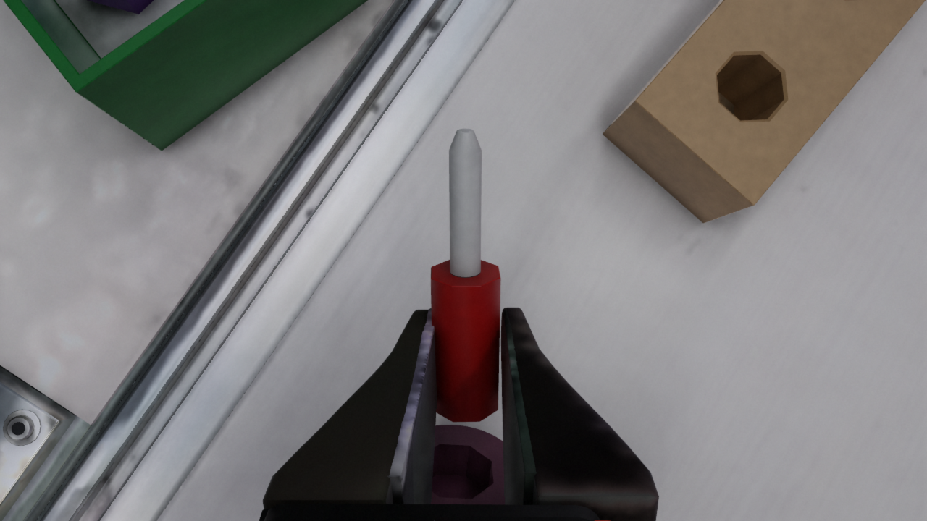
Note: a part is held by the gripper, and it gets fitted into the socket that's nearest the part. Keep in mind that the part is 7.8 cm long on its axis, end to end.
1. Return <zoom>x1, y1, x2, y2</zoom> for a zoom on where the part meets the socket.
<zoom>210, 11, 720, 521</zoom>
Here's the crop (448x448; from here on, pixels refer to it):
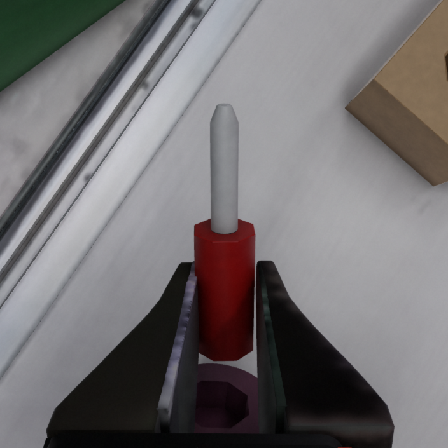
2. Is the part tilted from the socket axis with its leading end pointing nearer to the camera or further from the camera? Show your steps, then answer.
Leading end at (224, 345)
50 mm back along its center line: (224, 200)
If it were straight, that would be at (239, 204)
The difference has a component of 3.5 px further from the camera
At about 1.41 px/mm, that's 3.5 / 1.41 = 2.5 mm
Its back end leans asin(2.5 / 50) = 3° that way, so its leading end points nearer to the camera
So: Nearer
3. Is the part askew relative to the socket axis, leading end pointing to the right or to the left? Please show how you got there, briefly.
Leading end at (224, 345)
50 mm back along its center line: (224, 200)
If it were straight, that would be at (239, 204)
The difference has a component of 16.0 px to the left
At about 3.46 px/mm, that's 16.0 / 3.46 = 4.6 mm
Its back end leans asin(4.6 / 50) = 5° that way, so its leading end points to the right
So: Right
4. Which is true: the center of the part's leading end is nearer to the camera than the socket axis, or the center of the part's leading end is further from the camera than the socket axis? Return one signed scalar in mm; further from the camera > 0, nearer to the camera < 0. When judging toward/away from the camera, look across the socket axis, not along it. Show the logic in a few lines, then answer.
Leading end at (224, 345), socket at (215, 403)
Gap along the axis ≈ 28.0 mm
Pushed straight in, it lands at (217, 411)
Its miss has a component of 7.7 px nearer to the camera
Scale that way ≈ 2.04 px/mm
Offset = 7.7 / 2.04 = 3.8 mm
So: -3.8
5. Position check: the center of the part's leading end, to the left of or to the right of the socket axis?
Right
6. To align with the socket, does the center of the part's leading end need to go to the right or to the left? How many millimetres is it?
Left, 0.9 mm
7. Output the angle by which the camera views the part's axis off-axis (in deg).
56°
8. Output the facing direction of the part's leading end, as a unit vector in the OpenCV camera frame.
[0.00, 0.92, 0.38]
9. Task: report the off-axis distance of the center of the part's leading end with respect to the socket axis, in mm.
3.9 mm
